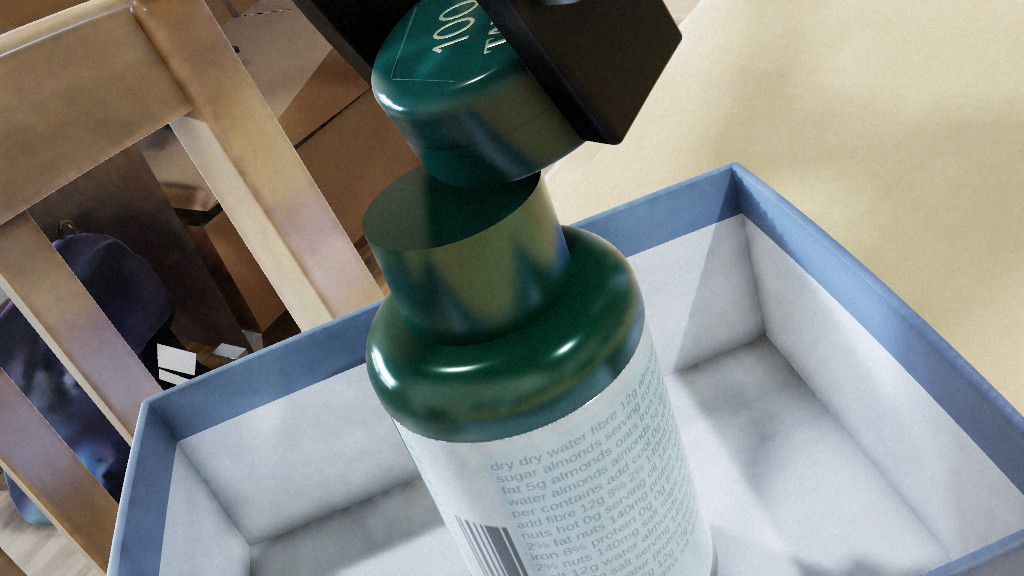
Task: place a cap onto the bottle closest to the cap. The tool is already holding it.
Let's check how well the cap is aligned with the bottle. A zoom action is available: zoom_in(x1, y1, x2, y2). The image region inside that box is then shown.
zoom_in(320, 0, 870, 550)
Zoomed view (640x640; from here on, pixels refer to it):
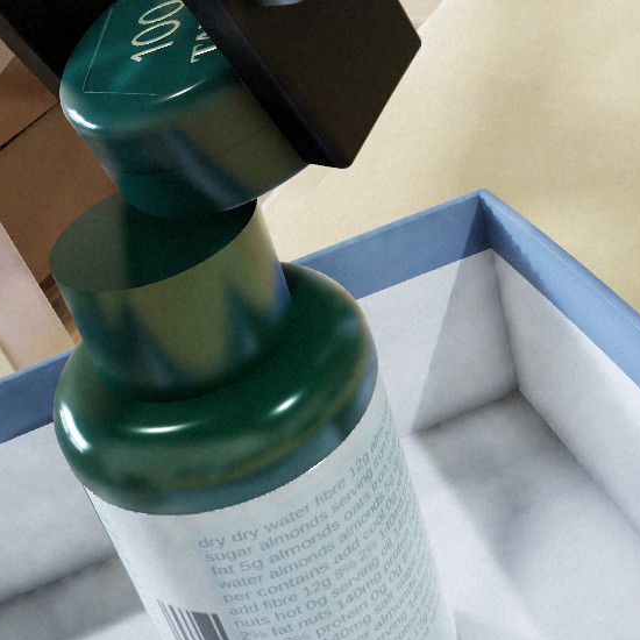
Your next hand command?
Tilt the cap's top 11° to the right and 8° further from the camera, pivoting on its bottom. Move the cap 16.8 mm to the left and 8.2 mm nearer to the camera. Then push it straight on.
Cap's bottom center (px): (239, 121)
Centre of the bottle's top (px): (151, 226)
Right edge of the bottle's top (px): (256, 188)
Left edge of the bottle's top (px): (48, 264)
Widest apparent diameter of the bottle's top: 219 px
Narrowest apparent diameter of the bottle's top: 100 px
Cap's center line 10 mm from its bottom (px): (207, 66)
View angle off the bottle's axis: 63°
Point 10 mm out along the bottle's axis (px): (127, 165)
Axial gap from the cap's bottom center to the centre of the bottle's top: 6.9 mm
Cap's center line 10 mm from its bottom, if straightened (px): (218, 57)
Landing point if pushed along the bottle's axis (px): (252, 162)
